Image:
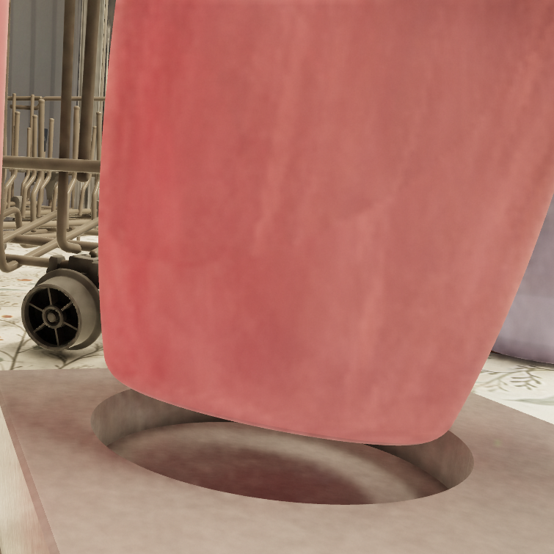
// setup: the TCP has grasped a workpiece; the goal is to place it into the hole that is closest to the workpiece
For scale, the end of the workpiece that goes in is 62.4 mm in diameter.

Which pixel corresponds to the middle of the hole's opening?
(272, 426)

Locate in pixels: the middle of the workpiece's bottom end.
(266, 405)

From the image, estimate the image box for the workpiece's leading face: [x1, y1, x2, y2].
[108, 372, 436, 450]

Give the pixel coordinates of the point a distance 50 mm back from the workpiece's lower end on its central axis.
(322, 117)

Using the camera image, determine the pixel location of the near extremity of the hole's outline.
(267, 499)

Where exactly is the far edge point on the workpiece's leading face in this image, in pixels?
(266, 388)

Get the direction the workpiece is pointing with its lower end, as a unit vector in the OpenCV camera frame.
[-0.17, 0.98, 0.10]

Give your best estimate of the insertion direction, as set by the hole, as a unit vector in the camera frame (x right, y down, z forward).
[-0.04, 0.97, 0.22]

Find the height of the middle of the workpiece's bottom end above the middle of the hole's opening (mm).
4.6 mm

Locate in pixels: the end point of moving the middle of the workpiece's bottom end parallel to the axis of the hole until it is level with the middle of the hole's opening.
(263, 430)

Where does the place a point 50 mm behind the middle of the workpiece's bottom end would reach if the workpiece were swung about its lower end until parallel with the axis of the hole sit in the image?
(294, 107)

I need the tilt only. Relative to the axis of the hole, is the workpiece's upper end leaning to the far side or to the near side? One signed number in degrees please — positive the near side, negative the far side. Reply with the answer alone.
-9

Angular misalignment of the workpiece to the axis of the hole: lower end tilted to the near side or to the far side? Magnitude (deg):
Near side, 9°

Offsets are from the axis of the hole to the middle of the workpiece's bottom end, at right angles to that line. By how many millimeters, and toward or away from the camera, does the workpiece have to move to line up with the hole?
3.0 mm away from the camera.

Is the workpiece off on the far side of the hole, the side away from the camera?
No

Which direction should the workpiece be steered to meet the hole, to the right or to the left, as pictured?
It should be steered to the right.

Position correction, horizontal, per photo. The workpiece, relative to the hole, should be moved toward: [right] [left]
Right

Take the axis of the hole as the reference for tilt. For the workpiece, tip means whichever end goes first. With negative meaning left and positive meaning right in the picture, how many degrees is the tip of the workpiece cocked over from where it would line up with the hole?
-5°

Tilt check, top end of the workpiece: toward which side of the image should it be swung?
Left

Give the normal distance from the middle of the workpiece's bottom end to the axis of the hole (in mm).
3.4 mm
